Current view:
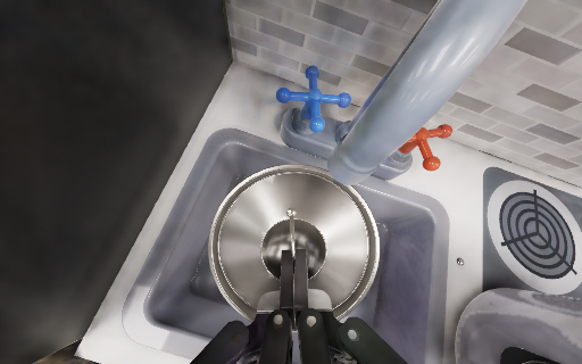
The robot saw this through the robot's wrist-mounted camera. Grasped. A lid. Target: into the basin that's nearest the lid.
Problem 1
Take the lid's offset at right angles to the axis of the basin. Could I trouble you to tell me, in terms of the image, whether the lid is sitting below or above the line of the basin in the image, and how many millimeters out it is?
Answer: Above, 9 mm

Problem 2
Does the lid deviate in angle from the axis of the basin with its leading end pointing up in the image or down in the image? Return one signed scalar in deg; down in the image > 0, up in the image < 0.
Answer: -19.9

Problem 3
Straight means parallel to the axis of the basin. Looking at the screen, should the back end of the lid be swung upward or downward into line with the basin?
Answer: upward

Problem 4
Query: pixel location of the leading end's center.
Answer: [293, 246]

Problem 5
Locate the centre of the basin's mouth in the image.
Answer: [312, 256]

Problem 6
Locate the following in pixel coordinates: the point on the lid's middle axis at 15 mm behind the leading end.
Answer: [293, 254]

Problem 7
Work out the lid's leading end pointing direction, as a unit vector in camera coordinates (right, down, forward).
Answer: [0.01, -0.05, 1.00]

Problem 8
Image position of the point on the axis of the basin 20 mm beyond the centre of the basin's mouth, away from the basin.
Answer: [318, 257]

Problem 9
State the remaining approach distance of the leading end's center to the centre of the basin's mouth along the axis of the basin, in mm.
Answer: Can't tell exactly when looking along the axis: probably 14 to 35 mm. A look from the side would help.

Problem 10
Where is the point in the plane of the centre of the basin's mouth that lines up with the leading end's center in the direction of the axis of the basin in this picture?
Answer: [288, 246]

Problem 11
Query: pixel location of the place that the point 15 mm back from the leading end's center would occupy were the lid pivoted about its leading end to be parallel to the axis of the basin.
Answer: [297, 246]

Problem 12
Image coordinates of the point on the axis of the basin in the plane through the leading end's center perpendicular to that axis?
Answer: [322, 258]
